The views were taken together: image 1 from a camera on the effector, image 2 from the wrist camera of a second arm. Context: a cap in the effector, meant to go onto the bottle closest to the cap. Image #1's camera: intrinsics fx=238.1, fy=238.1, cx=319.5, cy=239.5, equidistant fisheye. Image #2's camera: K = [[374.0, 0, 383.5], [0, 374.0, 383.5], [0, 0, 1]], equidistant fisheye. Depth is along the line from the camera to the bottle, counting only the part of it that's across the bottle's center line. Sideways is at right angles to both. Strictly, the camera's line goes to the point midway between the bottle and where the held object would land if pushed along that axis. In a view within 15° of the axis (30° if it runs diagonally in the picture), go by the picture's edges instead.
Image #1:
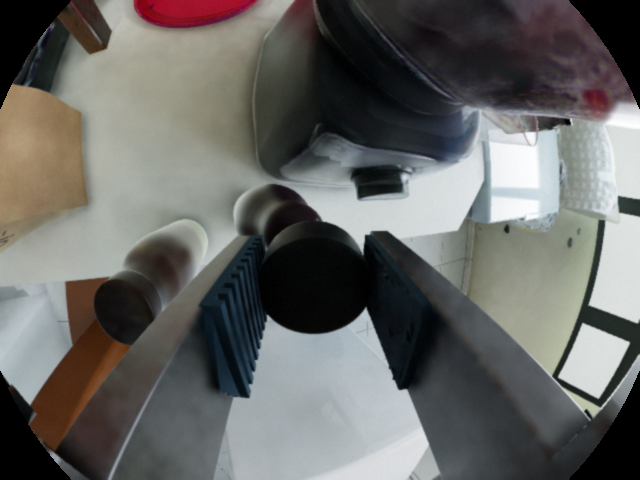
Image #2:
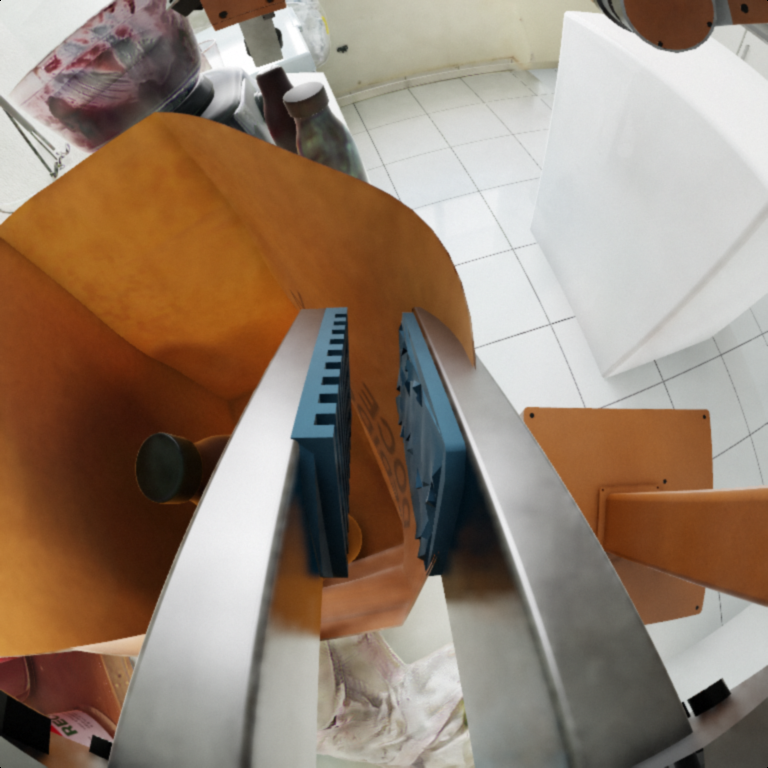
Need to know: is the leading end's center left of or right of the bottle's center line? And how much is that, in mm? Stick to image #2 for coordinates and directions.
6.1 mm right

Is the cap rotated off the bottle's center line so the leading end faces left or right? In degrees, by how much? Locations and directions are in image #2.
10° left

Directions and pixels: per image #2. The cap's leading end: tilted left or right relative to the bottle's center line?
Left

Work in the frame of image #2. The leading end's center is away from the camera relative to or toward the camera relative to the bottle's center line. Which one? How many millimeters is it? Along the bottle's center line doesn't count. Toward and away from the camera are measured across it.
3.0 mm toward

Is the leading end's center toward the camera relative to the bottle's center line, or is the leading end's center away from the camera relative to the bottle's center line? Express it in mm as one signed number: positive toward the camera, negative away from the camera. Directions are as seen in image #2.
3.0

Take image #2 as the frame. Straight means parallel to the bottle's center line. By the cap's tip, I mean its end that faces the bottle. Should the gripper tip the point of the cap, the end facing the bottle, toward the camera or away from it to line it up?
Toward the camera

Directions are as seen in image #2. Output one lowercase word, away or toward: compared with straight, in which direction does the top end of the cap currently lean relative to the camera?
toward
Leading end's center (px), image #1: [313, 267]
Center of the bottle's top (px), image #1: [299, 235]
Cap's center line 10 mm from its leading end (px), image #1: [314, 284]
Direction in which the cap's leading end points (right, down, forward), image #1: [-0.05, -0.38, 0.92]
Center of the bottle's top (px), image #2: [267, 70]
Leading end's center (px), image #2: [264, 48]
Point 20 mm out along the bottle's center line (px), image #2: [259, 52]
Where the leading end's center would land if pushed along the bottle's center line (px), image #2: [274, 68]
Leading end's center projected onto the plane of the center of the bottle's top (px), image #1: [294, 251]

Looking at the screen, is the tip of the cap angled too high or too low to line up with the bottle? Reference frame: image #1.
Too high

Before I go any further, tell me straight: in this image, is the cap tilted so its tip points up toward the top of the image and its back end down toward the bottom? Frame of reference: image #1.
Yes
